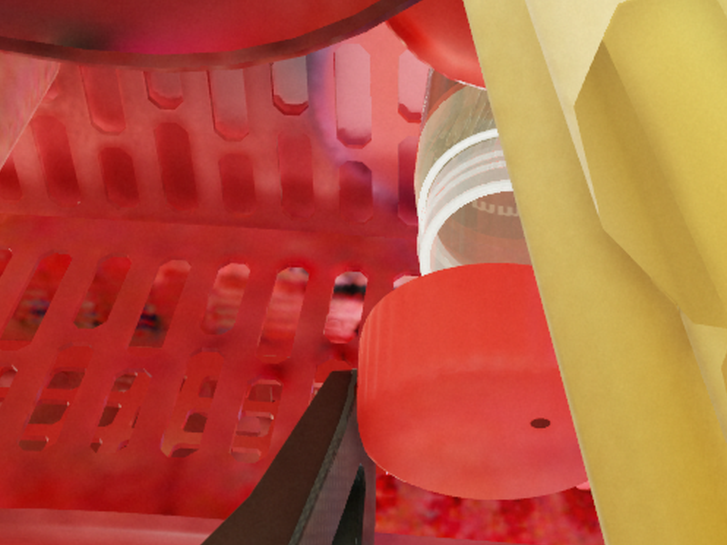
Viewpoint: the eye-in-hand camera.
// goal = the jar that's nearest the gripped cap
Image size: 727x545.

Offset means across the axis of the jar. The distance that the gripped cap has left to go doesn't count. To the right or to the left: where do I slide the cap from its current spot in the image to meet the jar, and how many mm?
To the right, 3.5 mm
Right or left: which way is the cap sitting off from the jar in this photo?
left
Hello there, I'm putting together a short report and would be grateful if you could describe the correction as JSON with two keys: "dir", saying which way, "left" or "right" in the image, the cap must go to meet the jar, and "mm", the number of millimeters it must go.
{"dir": "right", "mm": 3.5}
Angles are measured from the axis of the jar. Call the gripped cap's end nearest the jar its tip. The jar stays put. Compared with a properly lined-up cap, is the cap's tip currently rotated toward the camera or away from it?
The tip is rotated 14° toward the camera.
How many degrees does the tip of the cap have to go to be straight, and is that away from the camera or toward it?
14°, away from the camera
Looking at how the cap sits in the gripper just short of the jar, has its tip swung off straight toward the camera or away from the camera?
Its tip has swung 14° toward the camera.
